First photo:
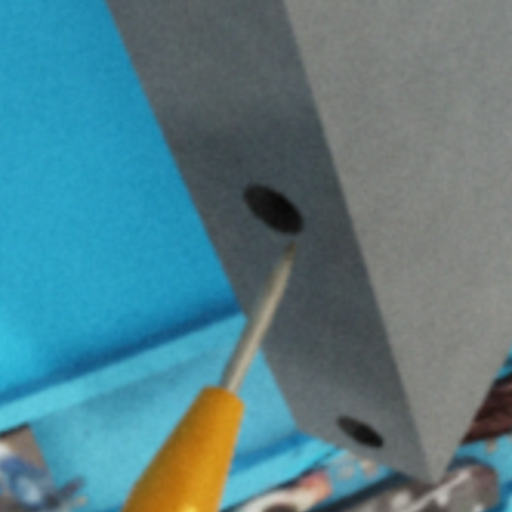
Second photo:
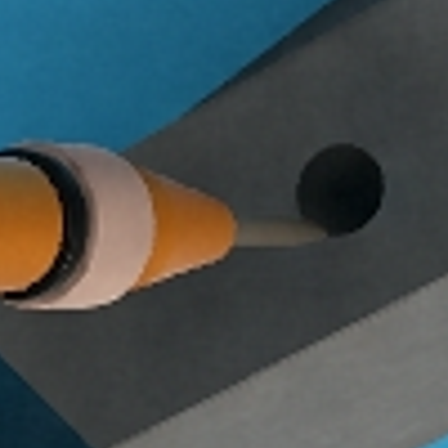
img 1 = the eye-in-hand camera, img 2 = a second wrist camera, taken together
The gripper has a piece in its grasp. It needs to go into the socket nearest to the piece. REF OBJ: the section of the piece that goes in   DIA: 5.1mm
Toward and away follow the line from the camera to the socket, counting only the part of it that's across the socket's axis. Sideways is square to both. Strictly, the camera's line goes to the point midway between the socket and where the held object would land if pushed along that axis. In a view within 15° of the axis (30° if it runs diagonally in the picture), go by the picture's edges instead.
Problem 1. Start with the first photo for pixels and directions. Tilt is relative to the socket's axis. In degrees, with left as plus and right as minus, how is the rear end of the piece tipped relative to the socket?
-10°
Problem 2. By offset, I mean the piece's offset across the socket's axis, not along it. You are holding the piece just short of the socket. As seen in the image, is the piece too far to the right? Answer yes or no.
Yes
